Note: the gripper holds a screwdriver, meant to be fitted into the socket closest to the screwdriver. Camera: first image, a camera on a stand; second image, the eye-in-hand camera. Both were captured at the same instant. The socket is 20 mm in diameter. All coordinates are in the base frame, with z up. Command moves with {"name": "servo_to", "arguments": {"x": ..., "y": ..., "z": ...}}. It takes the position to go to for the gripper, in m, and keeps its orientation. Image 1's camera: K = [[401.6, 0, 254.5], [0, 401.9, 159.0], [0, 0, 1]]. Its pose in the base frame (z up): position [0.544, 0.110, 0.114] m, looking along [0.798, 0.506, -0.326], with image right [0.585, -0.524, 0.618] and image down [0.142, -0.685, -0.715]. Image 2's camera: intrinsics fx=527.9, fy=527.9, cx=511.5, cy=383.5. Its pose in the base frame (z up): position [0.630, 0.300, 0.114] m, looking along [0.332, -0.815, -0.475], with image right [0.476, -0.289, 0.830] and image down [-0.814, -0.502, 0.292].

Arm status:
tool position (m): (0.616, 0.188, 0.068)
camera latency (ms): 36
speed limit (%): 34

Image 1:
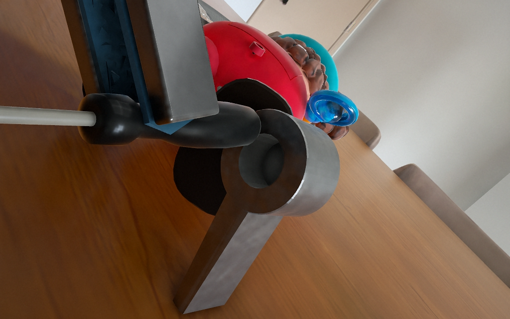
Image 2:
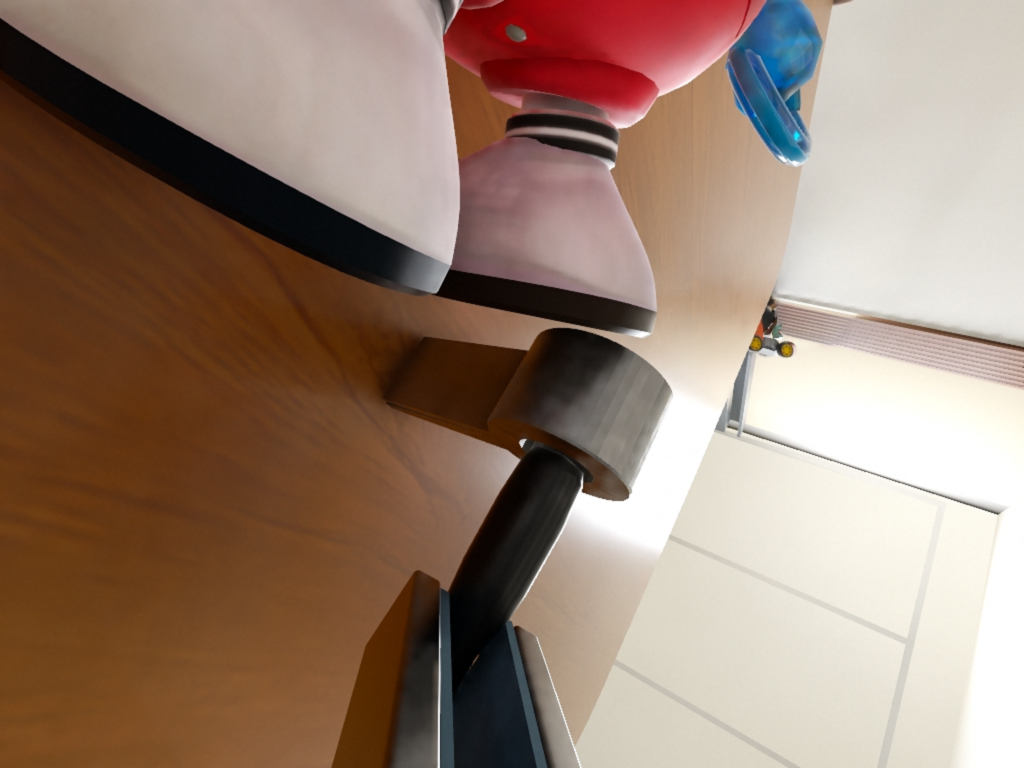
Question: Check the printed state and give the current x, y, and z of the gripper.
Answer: (0.616, 0.188, 0.068)

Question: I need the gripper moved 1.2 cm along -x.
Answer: {"name": "servo_to", "arguments": {"x": 0.604, "y": 0.188, "z": 0.068}}

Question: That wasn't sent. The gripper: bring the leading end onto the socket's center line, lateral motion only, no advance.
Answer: {"name": "servo_to", "arguments": {"x": 0.616, "y": 0.175, "z": 0.062}}

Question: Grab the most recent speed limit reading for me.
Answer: 34%
